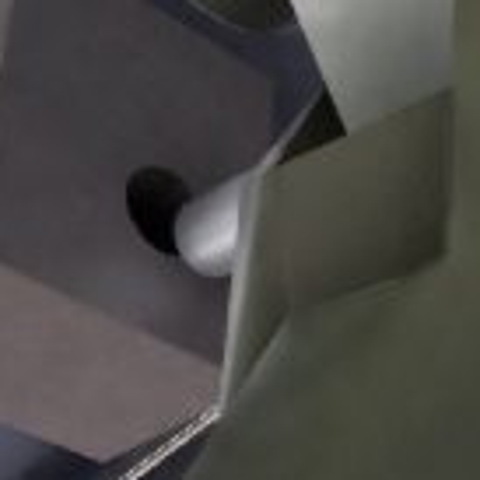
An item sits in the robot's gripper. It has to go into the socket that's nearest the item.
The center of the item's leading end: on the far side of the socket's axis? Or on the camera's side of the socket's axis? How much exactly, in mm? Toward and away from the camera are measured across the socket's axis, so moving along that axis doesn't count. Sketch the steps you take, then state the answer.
Leading end at (204, 240), socket at (165, 210)
Gap along the axis ≈ 2.2 mm
Pushed straight in, it lands at (191, 247)
Its miss has a component of 4.4 px away from the camera
Scale that way ≈ 5.38 px/mm
Offset = 4.4 / 5.38 = 0.8 mm
Final answer: far side, 0.8 mm
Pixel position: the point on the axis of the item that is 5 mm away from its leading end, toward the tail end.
(230, 227)
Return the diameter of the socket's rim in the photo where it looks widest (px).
98 px
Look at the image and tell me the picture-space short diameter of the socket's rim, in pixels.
66 px
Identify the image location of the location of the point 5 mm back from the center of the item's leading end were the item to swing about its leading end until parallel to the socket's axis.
(232, 224)
